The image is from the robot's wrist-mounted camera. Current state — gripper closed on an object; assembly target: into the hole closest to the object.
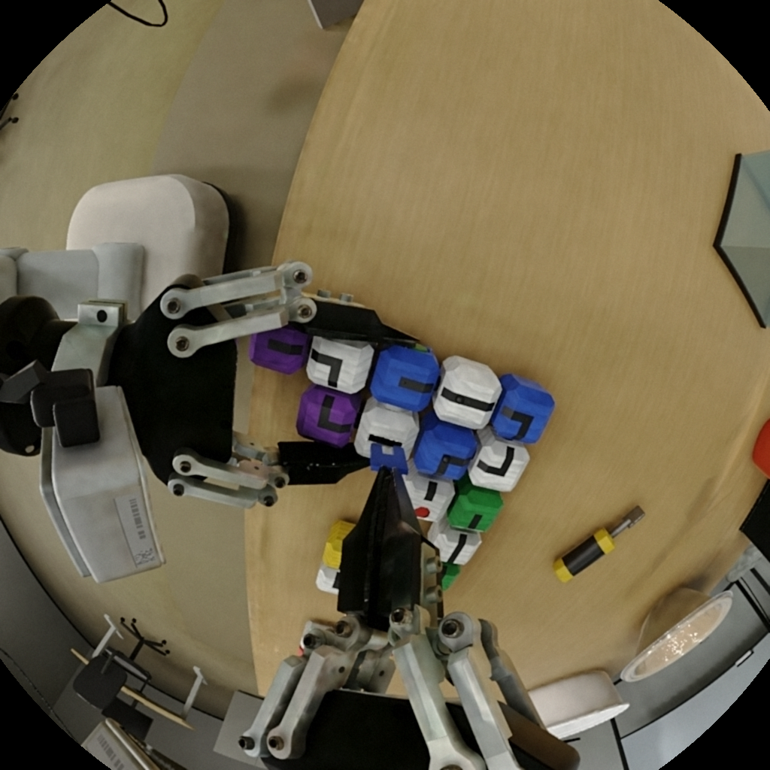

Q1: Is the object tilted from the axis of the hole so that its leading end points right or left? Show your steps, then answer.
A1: Leading end at [386, 445]
20 mm back along its center line: [389, 467]
If it were straight, that would be at [383, 468]
The difference has a component of 5.9 px right
At about 2.34 px/mm, that's 5.9 / 2.34 = 2.5 mm
Its rear end leans asin(2.5 / 20) = 7° that way, so its leading end points left
Final answer: left
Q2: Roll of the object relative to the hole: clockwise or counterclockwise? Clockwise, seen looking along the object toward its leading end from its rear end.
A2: counterclockwise
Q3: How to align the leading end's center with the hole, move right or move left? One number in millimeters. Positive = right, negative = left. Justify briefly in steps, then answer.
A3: Leading end at [386, 445], hole at [385, 442]
Gap along the axis ≈ 3.0 mm
Pushed straight in, it lands at [387, 442]
Its miss has a component of 1.8 px right
Scale that way ≈ 2.04 px/mm
Offset = 1.8 / 2.04 = 0.9 mm
Final answer: -0.9
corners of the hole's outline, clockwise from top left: [369, 434], [402, 443], [400, 449], [367, 440]
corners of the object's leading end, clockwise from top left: [371, 441], [402, 445], [401, 449], [370, 445]
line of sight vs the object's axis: 29°
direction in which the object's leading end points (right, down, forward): [-0.06, -0.31, 0.95]
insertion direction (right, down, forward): [0.07, -0.32, 0.94]
